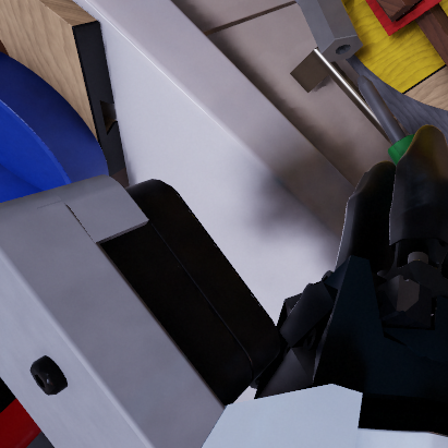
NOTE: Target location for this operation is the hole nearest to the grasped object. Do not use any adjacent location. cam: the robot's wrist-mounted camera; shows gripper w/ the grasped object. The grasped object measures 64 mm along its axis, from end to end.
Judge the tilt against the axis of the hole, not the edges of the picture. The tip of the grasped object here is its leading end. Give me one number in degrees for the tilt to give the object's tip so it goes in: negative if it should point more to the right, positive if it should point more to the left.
-7°
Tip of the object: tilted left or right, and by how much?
Left by 7°
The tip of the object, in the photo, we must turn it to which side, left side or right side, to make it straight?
right
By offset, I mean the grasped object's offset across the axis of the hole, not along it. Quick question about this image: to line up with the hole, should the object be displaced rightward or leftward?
It should be displaced leftward.
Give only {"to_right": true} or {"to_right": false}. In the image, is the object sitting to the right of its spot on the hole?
{"to_right": true}
